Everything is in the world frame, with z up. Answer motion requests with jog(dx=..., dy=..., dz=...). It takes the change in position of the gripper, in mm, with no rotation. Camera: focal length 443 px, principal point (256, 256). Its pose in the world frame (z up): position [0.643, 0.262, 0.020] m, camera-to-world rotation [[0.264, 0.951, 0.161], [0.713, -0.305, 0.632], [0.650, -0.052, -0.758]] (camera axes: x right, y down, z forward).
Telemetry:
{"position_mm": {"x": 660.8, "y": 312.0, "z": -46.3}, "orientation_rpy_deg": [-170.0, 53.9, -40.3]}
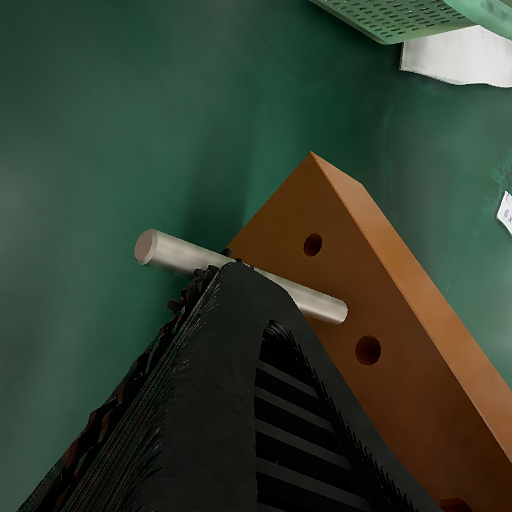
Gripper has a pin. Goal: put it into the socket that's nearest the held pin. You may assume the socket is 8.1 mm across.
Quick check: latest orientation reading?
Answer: [-170.0, 53.9, -40.3]
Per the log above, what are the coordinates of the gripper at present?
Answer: {"x": 660.8, "y": 312.0, "z": -46.3}
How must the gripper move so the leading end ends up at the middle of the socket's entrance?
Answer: jog(dx=14.7, dy=9.4, dz=-1.5)
